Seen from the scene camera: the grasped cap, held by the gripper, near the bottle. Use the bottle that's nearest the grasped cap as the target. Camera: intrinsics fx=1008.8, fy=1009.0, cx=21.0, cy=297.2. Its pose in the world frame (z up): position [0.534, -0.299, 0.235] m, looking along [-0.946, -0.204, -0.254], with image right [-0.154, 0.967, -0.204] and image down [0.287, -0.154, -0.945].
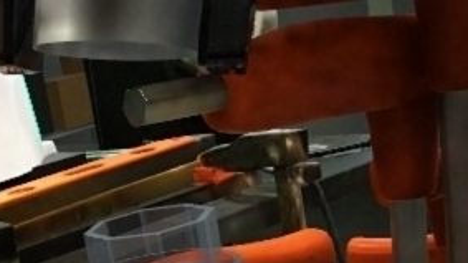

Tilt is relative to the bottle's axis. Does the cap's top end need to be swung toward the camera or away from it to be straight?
The top end needs to be swung toward the camera.

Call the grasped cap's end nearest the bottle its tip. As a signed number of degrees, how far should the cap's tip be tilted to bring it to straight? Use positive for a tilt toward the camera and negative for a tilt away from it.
-9°

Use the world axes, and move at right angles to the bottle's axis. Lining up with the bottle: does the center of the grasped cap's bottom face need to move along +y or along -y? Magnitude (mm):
0 mm

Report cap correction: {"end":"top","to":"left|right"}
{"end":"top","to":"left"}

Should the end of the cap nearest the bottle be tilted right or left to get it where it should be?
right

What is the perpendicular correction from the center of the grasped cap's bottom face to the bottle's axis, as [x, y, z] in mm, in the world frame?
[0.5, 0.5, 0.0]

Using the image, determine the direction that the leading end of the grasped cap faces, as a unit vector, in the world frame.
[0.16, -0.22, -0.96]

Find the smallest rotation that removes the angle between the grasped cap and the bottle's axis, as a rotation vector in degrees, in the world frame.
[13, 9, 0]

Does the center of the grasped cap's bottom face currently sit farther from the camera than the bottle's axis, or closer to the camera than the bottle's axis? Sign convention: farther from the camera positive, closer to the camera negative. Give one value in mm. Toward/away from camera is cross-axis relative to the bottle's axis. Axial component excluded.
1

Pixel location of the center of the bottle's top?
(148, 220)

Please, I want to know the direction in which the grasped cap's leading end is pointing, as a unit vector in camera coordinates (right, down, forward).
[-0.04, 0.99, 0.13]

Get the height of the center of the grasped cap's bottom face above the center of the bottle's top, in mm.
28 mm

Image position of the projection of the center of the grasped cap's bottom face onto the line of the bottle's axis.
(118, 51)

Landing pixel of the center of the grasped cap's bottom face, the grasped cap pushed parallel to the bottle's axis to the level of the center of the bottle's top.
(145, 220)
